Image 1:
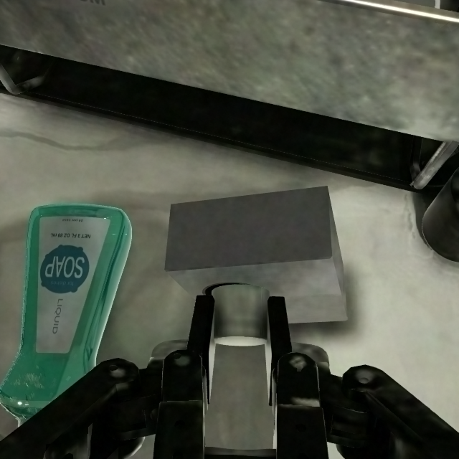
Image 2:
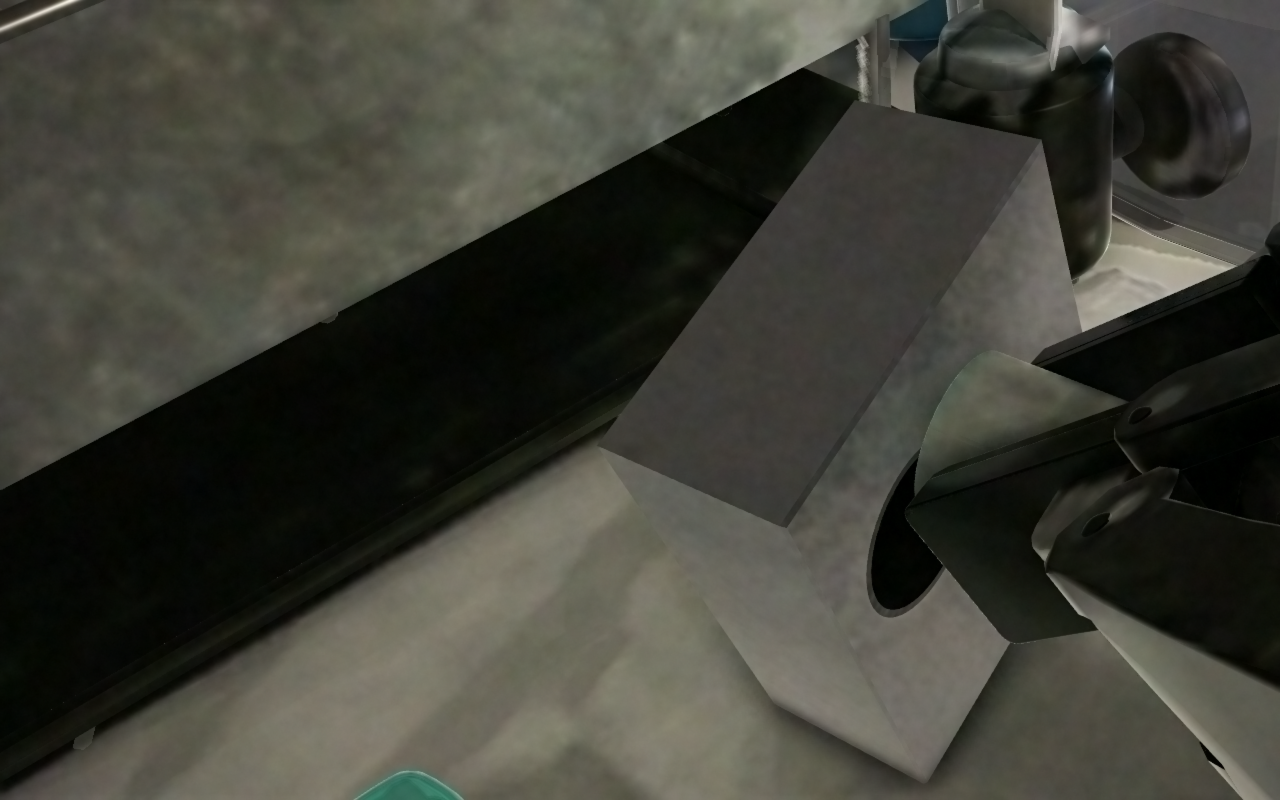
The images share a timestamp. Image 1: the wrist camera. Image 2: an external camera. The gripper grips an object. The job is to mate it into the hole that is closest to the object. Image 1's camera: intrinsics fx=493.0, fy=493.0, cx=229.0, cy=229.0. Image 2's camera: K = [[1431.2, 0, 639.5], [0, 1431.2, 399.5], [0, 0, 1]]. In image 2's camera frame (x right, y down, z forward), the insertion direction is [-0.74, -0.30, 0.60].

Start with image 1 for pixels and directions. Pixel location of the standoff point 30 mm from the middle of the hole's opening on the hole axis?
[231, 365]
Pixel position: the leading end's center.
[240, 292]
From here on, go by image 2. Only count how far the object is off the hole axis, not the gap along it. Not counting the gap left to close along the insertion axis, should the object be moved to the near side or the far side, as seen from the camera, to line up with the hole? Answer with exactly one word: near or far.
far
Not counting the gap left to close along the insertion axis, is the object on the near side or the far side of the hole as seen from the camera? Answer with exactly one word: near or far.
near
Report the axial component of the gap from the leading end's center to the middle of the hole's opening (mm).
5.2 mm
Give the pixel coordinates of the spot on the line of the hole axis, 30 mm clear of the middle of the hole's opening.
[1133, 612]
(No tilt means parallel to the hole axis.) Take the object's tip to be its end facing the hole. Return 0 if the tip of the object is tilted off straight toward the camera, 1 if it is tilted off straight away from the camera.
0
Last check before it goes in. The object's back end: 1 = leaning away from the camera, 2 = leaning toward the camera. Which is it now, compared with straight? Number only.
1
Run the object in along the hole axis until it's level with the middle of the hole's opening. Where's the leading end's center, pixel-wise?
[926, 421]
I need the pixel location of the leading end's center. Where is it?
[961, 434]
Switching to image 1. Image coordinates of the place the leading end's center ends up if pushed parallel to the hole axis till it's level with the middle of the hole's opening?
[241, 279]
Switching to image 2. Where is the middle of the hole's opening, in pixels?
[922, 525]
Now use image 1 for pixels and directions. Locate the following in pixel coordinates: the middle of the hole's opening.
[233, 293]
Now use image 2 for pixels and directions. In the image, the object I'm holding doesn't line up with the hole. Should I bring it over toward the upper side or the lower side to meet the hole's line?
lower
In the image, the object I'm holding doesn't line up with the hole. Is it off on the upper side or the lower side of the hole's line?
upper
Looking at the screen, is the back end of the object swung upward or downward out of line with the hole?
downward
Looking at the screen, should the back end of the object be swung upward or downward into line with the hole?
upward
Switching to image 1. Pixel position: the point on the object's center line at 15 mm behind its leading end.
[240, 330]
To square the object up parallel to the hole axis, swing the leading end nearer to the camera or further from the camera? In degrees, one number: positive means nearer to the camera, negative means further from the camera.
-4
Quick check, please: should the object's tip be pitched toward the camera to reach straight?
No
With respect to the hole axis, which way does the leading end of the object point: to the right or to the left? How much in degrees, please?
Left, 1°
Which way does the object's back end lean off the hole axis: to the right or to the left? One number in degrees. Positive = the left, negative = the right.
-1
